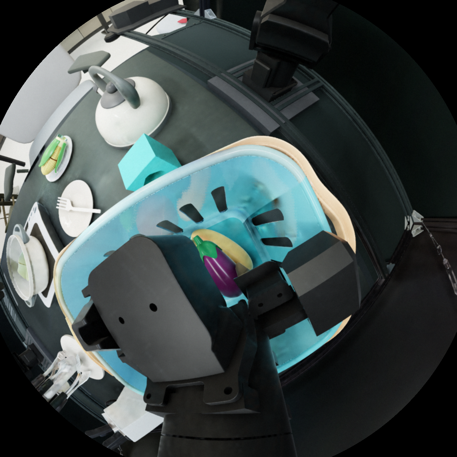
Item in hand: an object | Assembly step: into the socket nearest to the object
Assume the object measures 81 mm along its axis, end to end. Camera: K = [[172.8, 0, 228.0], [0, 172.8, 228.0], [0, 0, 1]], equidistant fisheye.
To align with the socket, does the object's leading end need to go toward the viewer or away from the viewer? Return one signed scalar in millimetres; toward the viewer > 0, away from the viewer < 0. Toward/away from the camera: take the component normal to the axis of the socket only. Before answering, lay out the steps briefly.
Leading end at [195, 236], socket at [155, 180]
Gap along the axis ≈ 73.5 mm
Pushed straight in, it lands at [165, 184]
Its miss has a component of 8.0 px away from the viewer
Scale that way ≈ 0.51 px/mm
Offset = 8.0 / 0.51 = 15.7 mm
Answer: 15.7

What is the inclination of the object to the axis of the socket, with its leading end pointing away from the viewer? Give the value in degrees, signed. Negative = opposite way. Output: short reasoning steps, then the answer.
If it were straight, the object would be seen about 75° from end-on
It's seen about 92° from end-on
Its back end leans 92 - 75 = 17° away from the viewer, so its leading end points toward the viewer
Answer: -17

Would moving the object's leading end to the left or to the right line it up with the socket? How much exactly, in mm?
Left, 8.0 mm
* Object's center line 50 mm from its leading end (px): [224, 273]
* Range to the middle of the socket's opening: 19.7 cm
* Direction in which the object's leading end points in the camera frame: [-0.59, -0.80, -0.12]
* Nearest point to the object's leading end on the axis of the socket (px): [185, 236]
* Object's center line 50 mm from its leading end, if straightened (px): [221, 278]
